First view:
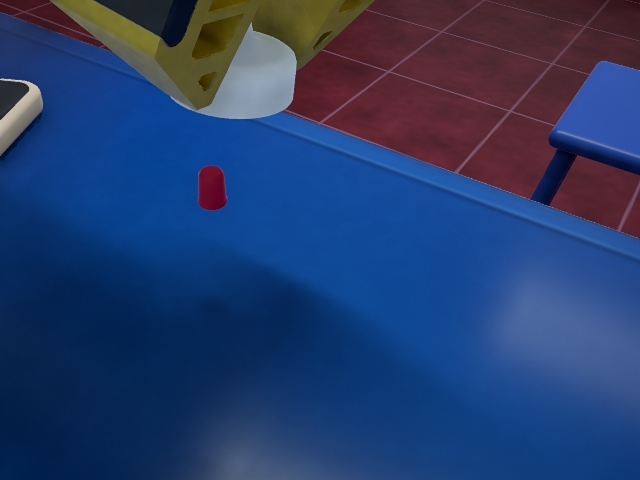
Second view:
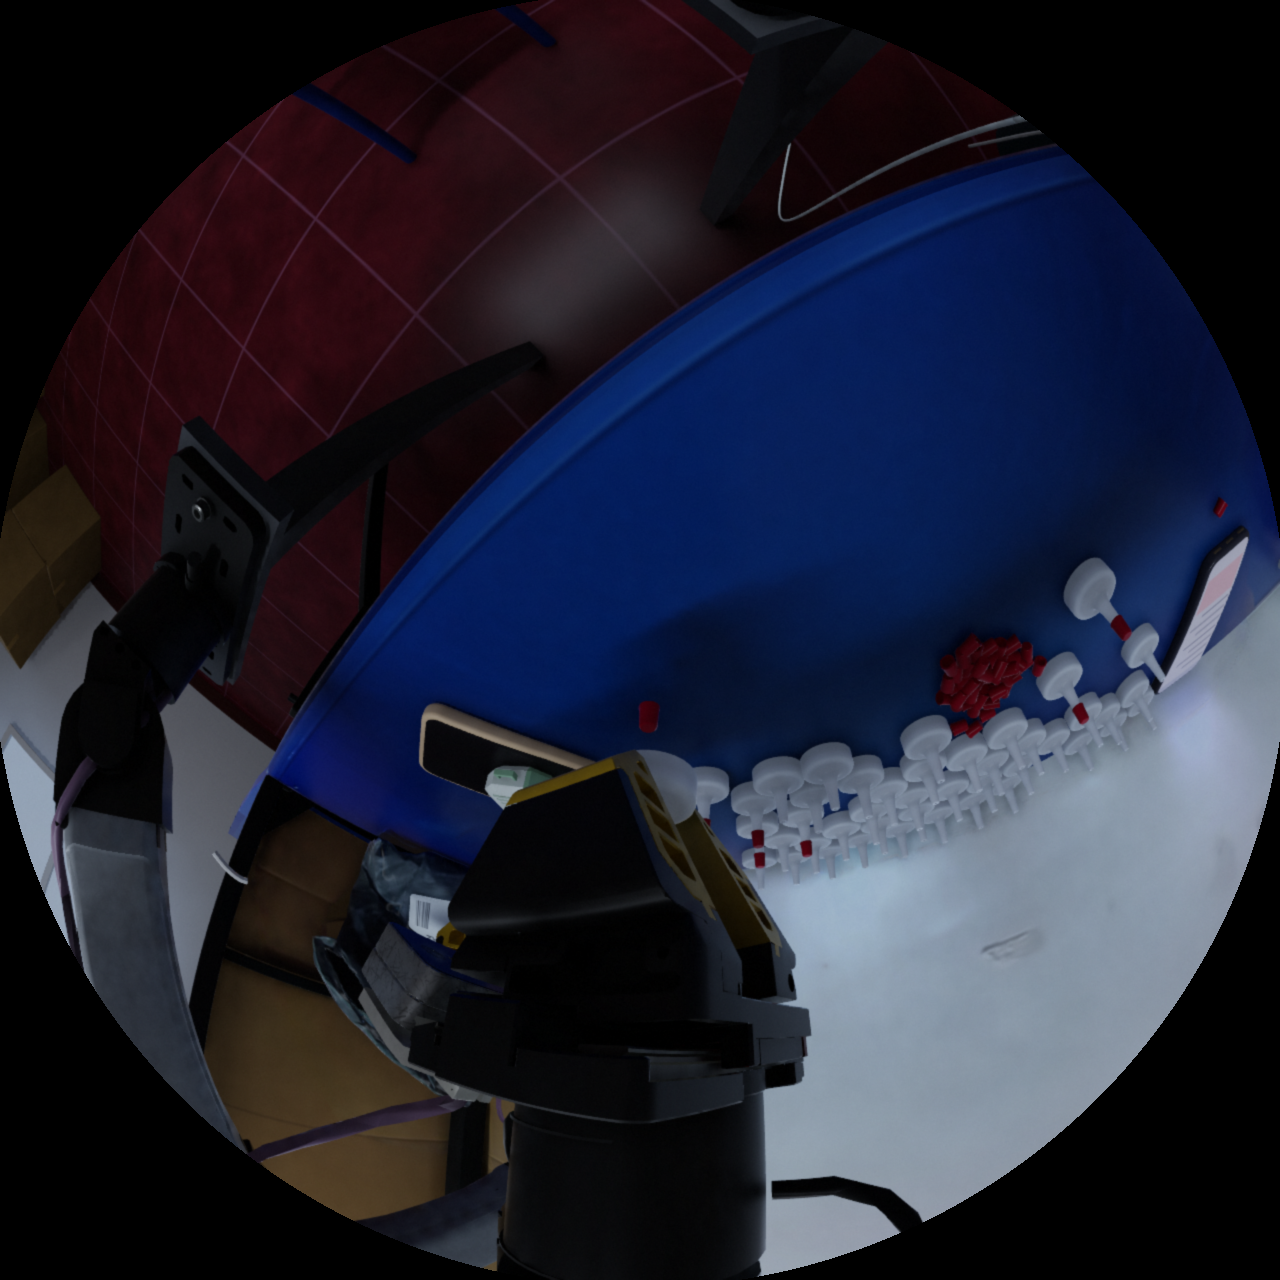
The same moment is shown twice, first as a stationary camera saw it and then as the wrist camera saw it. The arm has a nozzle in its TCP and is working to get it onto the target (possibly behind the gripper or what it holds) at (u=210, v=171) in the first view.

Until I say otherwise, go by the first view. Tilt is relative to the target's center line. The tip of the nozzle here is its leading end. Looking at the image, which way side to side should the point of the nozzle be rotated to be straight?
Right
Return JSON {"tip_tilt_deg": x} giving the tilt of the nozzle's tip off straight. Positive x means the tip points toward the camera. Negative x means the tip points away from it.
{"tip_tilt_deg": 4}
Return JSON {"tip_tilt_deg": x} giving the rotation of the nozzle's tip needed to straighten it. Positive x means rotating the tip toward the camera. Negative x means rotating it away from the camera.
{"tip_tilt_deg": -4}
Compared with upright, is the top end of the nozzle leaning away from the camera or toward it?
away
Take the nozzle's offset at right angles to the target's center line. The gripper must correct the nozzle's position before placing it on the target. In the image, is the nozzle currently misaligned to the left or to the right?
To the right
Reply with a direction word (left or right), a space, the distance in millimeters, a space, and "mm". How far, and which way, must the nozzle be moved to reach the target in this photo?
left 6 mm
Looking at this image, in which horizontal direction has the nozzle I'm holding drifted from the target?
To the right.
